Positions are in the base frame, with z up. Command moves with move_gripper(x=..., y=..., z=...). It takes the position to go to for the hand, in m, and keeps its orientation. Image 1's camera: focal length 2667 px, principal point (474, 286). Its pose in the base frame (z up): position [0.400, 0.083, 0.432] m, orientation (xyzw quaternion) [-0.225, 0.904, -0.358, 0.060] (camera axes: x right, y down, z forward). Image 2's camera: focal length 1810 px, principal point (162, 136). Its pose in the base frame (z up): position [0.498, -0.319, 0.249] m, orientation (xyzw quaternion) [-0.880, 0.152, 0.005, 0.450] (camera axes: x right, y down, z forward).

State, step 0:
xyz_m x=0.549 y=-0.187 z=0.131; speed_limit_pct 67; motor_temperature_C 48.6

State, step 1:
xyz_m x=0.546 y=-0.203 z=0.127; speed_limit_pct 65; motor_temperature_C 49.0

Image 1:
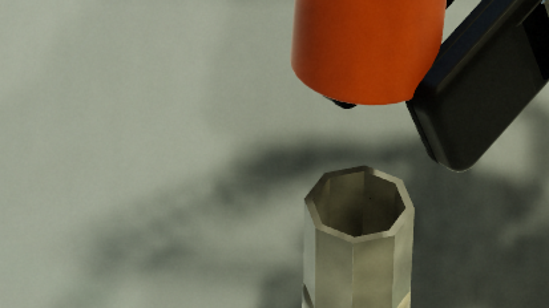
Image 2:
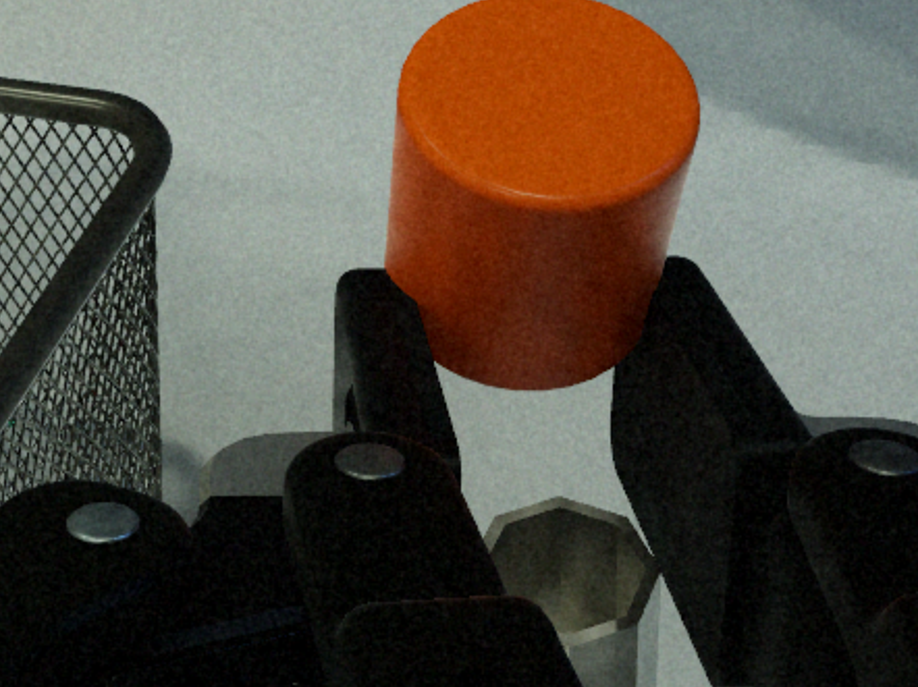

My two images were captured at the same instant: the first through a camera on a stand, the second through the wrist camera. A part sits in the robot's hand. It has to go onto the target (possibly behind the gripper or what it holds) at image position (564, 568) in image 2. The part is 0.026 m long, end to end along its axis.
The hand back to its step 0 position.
move_gripper(x=0.549, y=-0.187, z=0.131)
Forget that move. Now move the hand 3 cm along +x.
move_gripper(x=0.576, y=-0.203, z=0.127)
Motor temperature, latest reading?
49.0 C
